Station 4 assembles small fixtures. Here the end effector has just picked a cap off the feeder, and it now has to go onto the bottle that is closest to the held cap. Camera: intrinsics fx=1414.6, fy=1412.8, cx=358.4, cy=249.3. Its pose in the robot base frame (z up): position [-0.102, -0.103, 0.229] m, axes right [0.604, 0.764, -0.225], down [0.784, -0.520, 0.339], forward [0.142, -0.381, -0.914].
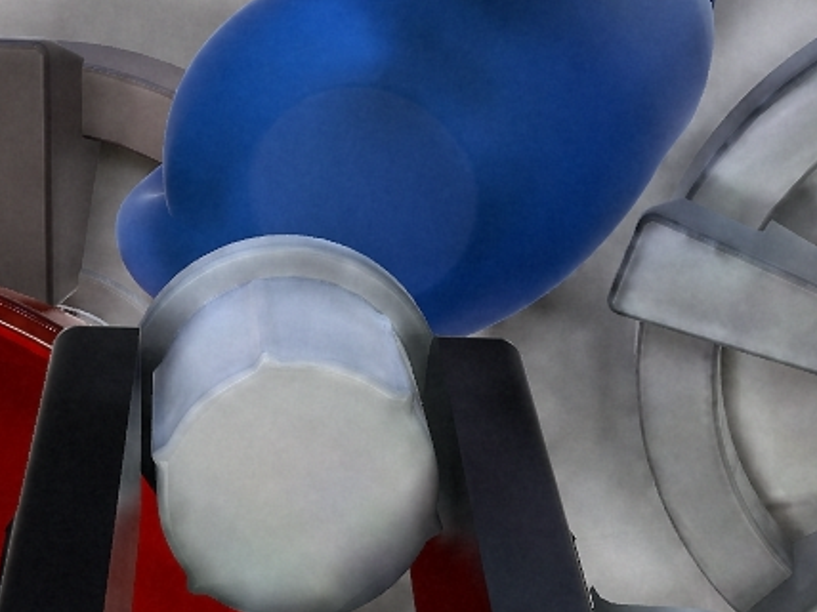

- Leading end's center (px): [282, 386]
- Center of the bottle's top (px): [355, 201]
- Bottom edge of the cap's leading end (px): [286, 532]
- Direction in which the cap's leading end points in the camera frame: [-0.10, -0.22, 0.97]
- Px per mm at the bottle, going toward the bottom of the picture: 9.7
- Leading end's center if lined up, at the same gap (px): [286, 295]
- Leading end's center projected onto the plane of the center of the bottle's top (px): [351, 279]
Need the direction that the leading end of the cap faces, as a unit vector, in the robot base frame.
[-0.09, -0.33, -0.94]
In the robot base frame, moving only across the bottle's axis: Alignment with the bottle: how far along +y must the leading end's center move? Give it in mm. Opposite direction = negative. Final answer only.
5.5
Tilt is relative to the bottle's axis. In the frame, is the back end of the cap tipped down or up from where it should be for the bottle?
up
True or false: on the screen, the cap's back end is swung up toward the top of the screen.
True
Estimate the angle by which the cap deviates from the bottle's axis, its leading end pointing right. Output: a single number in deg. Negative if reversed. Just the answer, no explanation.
-19
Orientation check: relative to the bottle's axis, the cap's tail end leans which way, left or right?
Right
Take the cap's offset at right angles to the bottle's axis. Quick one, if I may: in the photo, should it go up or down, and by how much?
Up, 8.2 mm
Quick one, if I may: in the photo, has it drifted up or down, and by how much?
Down, 8.2 mm
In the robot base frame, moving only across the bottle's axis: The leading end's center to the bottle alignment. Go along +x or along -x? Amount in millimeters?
-x, 6.2 mm
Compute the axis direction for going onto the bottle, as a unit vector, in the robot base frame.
[0.00, 0.00, -1.00]
